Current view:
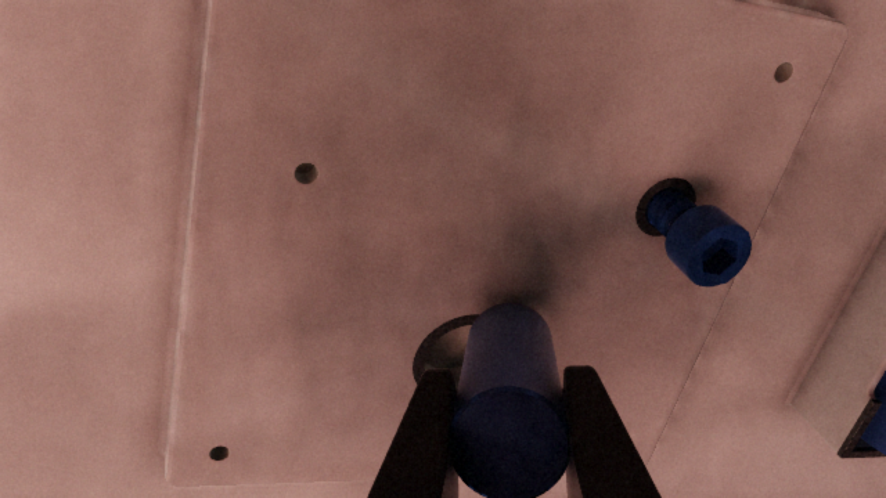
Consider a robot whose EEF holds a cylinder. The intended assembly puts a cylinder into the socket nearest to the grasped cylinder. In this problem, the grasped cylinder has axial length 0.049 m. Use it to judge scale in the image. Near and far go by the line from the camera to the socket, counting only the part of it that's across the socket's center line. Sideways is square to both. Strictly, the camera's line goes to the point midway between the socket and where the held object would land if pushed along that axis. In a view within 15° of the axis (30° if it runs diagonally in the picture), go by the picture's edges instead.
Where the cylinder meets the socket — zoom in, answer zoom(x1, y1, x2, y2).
zoom(340, 138, 700, 498)
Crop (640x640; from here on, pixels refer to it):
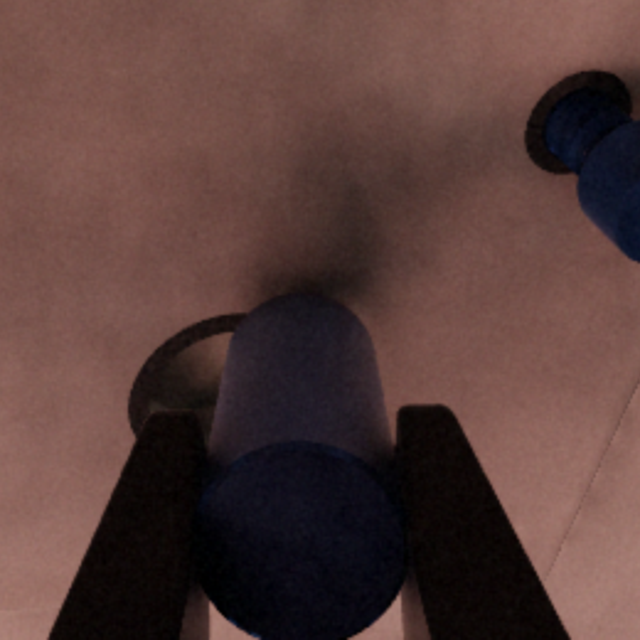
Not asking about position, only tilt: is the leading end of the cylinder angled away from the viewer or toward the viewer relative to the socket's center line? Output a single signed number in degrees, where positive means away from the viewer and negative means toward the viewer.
+29
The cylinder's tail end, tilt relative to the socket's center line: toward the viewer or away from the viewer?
Toward
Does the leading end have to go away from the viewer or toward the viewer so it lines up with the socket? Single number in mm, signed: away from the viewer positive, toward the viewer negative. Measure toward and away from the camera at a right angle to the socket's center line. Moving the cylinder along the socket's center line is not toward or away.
+4.8
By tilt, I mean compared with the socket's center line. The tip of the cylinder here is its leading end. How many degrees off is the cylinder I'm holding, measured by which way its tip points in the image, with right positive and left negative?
9°
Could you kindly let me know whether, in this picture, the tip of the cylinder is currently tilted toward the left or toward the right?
The tip is tilted toward the right.
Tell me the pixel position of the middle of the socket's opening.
(223,393)
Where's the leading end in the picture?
(301,364)
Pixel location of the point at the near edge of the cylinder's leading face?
(273,295)
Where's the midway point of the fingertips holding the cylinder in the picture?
(285,435)
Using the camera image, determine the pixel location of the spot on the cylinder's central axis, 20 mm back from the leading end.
(301,422)
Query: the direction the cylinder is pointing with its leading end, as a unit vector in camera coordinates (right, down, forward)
[0.08, -0.15, 0.98]
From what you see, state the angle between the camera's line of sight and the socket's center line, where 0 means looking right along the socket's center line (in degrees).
43 deg
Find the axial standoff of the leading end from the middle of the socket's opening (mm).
6.6 mm
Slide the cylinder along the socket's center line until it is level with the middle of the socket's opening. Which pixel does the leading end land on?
(281,328)
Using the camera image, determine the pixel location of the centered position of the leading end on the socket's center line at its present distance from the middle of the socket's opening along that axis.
(240,431)
